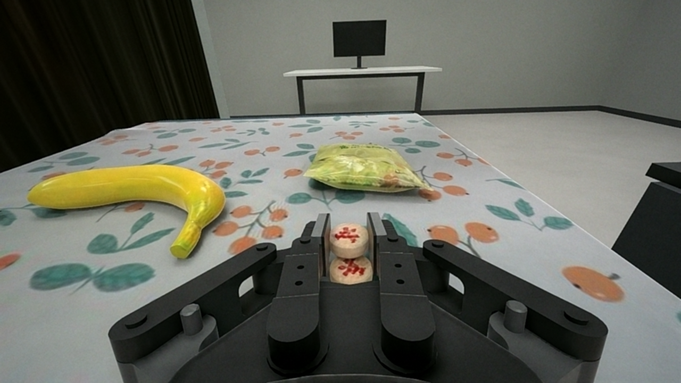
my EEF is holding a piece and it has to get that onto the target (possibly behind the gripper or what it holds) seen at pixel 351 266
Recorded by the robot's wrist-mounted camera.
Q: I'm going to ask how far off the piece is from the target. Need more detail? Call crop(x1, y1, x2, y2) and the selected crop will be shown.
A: crop(290, 190, 410, 310)
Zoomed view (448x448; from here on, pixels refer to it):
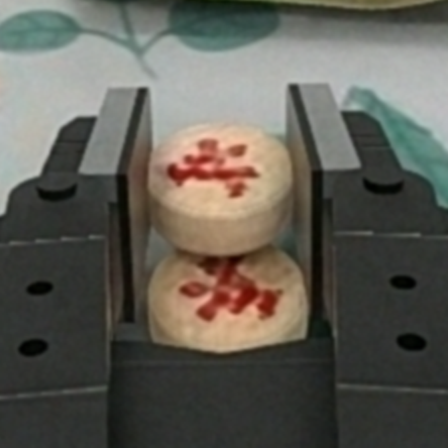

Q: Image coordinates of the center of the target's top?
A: [227, 284]

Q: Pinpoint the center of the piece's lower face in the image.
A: [221, 209]

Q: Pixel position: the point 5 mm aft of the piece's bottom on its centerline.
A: [220, 185]

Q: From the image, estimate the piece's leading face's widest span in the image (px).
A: 148

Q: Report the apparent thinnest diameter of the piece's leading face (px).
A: 96

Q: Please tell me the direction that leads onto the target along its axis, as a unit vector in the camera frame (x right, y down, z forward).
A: [0.03, 0.88, 0.47]

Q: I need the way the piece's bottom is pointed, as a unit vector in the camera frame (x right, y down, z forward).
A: [0.04, 0.89, 0.46]

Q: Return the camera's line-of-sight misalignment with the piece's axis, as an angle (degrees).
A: 51

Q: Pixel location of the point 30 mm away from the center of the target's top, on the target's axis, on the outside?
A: [225, 124]

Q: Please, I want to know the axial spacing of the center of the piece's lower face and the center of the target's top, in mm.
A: 2.6

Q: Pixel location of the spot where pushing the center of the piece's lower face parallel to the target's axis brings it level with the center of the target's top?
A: [221, 221]

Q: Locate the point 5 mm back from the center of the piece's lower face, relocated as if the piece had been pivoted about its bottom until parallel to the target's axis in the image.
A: [220, 185]

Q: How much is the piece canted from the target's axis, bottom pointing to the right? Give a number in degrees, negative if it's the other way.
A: 1

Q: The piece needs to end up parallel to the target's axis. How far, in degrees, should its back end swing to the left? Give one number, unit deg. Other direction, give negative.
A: -1

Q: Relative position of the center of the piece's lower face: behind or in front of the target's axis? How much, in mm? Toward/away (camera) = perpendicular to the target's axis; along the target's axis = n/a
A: 14.6 mm behind

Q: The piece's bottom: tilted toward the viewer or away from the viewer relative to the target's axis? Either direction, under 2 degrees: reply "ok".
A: ok

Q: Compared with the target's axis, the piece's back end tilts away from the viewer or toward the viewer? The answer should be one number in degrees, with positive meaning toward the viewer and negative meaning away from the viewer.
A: -1
